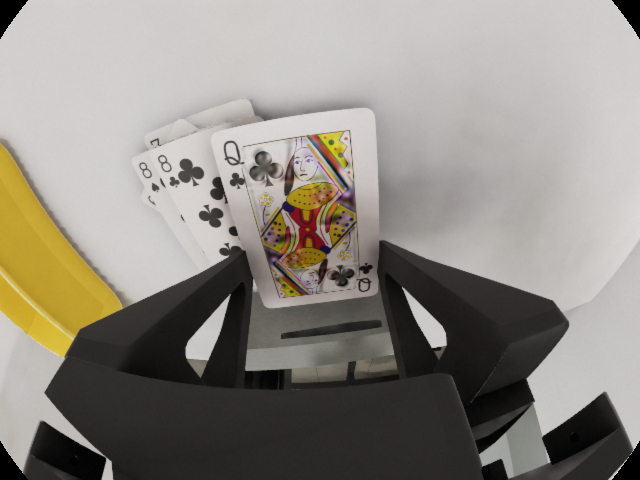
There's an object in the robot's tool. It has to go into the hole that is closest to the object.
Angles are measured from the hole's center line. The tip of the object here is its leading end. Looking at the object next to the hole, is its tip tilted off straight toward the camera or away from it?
Its tip is tilted off toward the camera.

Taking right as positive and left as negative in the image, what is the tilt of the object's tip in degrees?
-4°

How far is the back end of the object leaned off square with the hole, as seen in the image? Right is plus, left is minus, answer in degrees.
4°

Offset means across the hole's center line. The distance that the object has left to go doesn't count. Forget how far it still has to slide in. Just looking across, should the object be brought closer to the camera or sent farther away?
farther away

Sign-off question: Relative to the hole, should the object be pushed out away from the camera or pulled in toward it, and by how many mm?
Out away from the camera, 2.1 mm

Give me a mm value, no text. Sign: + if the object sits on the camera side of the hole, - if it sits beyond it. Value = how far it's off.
2.1
